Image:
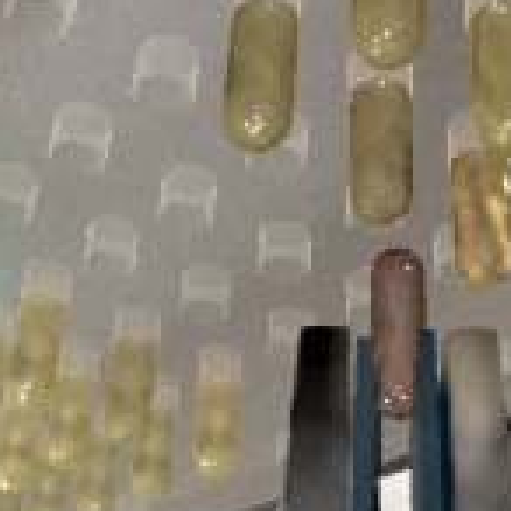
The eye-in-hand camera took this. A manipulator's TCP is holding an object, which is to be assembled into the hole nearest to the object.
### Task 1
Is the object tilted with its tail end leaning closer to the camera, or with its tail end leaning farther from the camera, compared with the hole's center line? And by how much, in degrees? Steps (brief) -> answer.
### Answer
If it were straight, the object would be seen about 57° from end-on
It's seen about 79° from end-on
Its tail end leans 79 - 57 = 22° farther from the camera, so its leading end points closer to the camera
Final answer: Farther, 22°
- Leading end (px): (398, 247)
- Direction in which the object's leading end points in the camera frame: [-0.01, -0.95, 0.32]
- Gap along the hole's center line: 3.5 mm
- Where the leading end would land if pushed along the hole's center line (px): (397, 221)
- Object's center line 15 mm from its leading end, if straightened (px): (399, 366)
